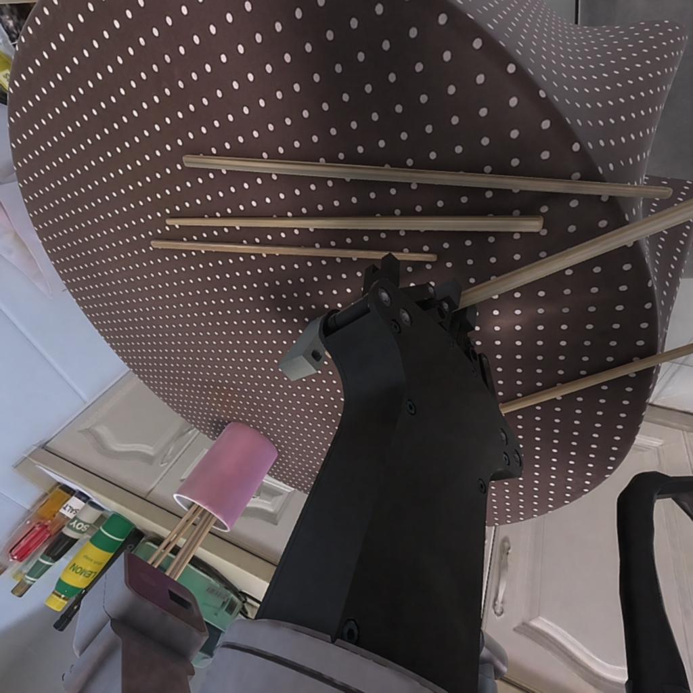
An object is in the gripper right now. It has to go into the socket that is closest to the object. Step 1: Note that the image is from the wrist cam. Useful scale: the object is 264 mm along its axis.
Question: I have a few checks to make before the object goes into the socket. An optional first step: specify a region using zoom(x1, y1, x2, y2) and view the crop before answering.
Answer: zoom(270, 300, 370, 400)
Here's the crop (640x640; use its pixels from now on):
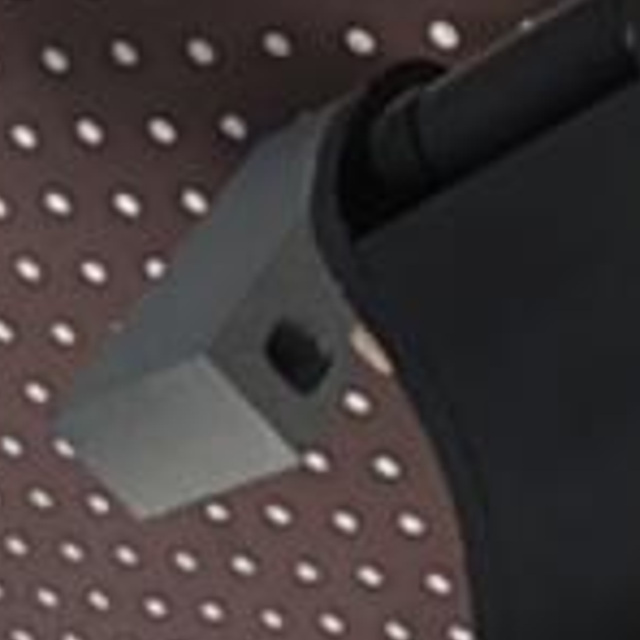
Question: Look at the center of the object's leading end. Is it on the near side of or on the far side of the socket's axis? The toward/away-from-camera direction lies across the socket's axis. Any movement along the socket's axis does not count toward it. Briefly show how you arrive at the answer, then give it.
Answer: Leading end at (374, 340), socket at (299, 353)
Gap along the axis ≈ 13.9 mm
Pushed straight in, it lands at (292, 372)
Its miss has a component of 13.7 px to the near side
Scale that way ≈ 6.87 px/mm
Offset = 13.7 / 6.87 = 2.0 mm
=> near side
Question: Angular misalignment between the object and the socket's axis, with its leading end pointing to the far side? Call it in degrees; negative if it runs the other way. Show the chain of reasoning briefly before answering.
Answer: If it were straight, the object would be seen about 44° from end-on
It's seen about 40° from end-on
Its back end leans 44 - 40 = 4° to the near side, so its leading end points to the far side
=> +4
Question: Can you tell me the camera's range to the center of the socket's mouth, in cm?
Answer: 25.8 cm
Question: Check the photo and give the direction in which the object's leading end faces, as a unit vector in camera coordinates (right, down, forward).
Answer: [-0.63, 0.25, 0.73]
